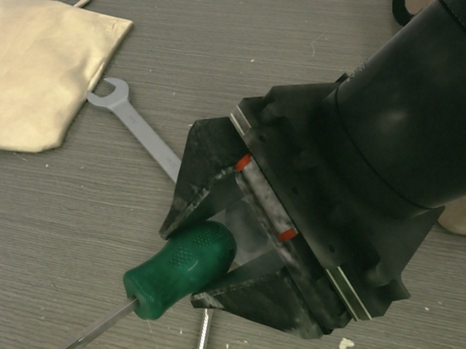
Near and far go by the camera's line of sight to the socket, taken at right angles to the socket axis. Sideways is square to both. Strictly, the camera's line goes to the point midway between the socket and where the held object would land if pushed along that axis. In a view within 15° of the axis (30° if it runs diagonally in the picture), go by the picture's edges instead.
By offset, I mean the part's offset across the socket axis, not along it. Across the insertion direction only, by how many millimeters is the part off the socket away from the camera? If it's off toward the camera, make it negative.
+3.9 mm

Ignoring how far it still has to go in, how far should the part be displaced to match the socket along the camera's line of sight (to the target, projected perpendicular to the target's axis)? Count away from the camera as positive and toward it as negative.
-3.9 mm

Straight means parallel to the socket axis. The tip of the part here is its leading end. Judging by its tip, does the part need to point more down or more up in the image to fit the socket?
down
